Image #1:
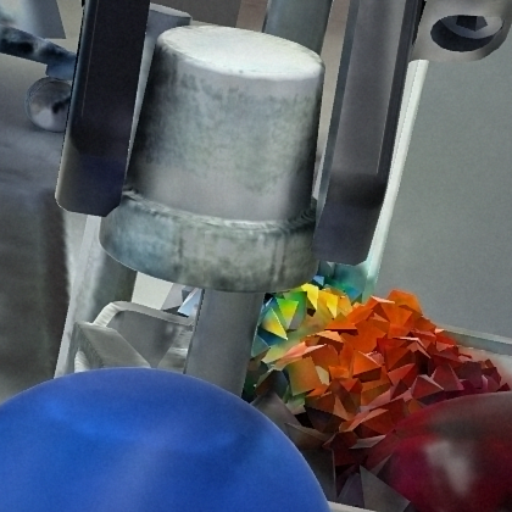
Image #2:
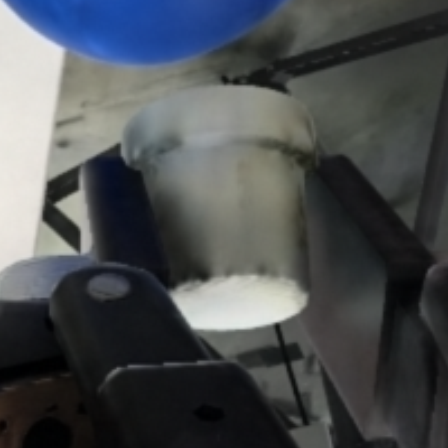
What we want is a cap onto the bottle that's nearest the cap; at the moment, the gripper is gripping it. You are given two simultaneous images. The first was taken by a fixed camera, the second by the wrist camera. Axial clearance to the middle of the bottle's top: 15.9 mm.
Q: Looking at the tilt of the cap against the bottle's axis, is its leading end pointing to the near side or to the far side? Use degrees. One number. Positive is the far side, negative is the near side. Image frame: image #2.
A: -6
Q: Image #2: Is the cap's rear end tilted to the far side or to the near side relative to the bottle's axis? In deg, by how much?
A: far side, 6 degrees
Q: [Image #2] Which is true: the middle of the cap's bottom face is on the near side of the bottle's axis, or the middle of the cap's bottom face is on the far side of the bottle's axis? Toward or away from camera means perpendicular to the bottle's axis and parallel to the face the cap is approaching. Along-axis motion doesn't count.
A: far side
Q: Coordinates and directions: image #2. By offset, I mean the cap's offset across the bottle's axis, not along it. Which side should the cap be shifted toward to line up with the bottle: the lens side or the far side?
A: the lens side
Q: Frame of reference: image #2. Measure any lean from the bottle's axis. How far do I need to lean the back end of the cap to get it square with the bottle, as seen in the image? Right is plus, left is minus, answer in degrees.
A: 5°
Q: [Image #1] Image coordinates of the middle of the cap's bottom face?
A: (207, 255)
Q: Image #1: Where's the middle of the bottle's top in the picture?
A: (171, 377)
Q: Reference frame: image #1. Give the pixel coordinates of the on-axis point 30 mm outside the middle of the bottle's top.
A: (227, 129)
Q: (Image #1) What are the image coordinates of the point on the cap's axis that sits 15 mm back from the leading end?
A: (228, 131)
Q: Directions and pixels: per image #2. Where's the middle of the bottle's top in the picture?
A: (195, 20)
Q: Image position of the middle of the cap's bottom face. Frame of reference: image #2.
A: (215, 132)
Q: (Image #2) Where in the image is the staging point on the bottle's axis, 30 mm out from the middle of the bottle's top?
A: (233, 200)
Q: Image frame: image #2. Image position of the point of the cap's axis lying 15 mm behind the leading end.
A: (225, 233)
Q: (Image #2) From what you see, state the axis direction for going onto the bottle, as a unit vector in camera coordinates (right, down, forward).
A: [-0.05, -0.82, 0.57]
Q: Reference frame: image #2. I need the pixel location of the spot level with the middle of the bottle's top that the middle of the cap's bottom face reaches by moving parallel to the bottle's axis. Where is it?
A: (196, 43)
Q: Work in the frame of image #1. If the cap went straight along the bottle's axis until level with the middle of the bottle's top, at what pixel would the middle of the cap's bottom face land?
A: (177, 388)
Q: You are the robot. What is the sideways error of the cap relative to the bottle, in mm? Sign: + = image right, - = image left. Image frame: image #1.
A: +1.0 mm
